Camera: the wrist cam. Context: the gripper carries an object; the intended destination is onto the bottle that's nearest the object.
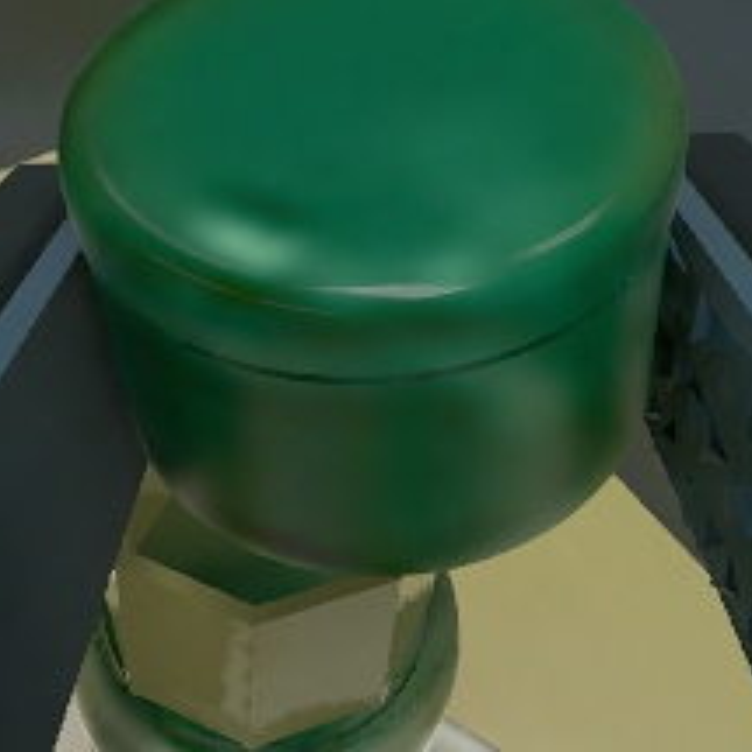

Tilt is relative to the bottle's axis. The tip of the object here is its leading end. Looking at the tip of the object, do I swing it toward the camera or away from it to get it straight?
Away
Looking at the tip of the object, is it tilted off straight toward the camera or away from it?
Toward
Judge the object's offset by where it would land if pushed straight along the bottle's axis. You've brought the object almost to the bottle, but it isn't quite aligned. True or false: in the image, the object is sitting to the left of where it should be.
False
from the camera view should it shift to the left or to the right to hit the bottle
to the left
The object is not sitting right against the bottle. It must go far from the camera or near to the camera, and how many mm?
Far from the camera, by 3.7 mm.
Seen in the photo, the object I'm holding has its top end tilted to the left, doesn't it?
Yes
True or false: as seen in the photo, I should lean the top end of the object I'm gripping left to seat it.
False
